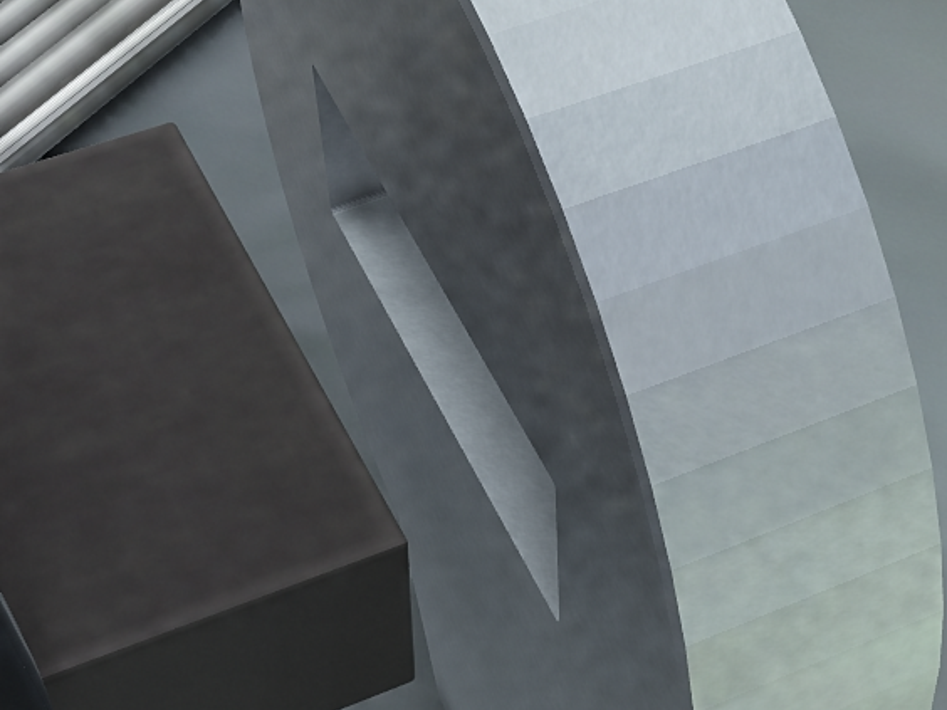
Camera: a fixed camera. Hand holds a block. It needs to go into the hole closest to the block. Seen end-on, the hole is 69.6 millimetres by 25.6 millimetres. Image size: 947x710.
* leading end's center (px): (291, 388)
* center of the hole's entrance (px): (430, 333)
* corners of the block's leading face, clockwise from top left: (174, 117), (410, 541), (418, 682), (196, 266)
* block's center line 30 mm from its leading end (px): (31, 477)
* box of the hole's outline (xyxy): [311, 61, 559, 625]
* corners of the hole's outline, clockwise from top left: (311, 61), (555, 485), (559, 625), (331, 211)
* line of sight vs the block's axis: 79°
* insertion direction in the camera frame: [0.90, -0.33, 0.29]
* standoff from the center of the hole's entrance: 17.1 mm
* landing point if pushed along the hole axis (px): (432, 339)

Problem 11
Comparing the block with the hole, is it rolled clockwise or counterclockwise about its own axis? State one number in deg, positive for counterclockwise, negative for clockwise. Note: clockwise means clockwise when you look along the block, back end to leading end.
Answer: +1

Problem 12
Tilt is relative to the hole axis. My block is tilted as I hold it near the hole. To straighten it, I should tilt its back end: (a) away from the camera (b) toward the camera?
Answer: a

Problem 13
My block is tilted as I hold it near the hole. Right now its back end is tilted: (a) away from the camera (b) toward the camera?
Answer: b

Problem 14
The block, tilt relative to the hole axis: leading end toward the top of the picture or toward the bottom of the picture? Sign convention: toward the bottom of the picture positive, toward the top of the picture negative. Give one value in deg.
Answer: 0
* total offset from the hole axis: 0.8 mm
